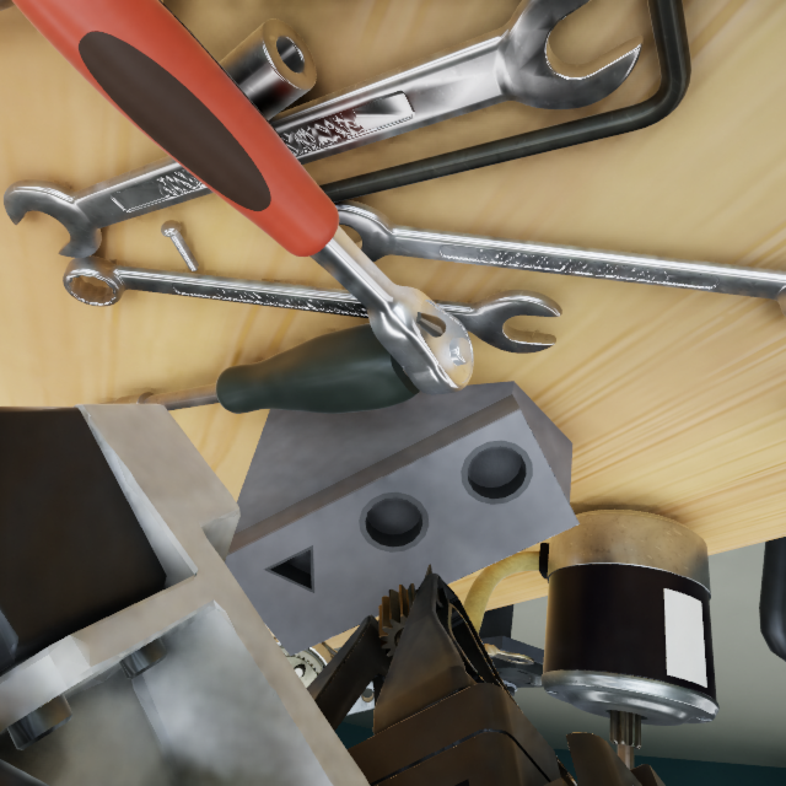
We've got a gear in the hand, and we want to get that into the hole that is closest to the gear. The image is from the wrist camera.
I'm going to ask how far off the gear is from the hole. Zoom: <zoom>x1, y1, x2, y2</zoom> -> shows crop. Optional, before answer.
<zoom>300, 410, 550, 660</zoom>
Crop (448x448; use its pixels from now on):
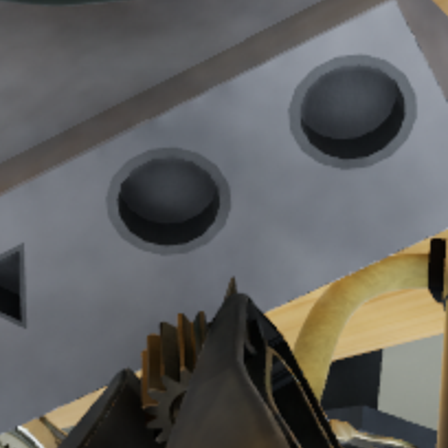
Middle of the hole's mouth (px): (168, 202)
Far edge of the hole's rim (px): (171, 245)
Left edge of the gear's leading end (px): (141, 357)
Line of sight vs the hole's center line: 33°
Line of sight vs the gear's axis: 42°
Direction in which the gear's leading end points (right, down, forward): [-0.03, -0.38, 0.93]
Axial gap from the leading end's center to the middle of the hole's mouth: 36.5 mm
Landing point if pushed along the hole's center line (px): (188, 229)
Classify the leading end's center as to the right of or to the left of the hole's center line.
Right
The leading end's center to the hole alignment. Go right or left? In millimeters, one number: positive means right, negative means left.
-3.7
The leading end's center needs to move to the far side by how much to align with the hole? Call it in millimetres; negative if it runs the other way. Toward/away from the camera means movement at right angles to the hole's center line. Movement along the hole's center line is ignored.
-6.5
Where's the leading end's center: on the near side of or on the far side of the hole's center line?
Far side
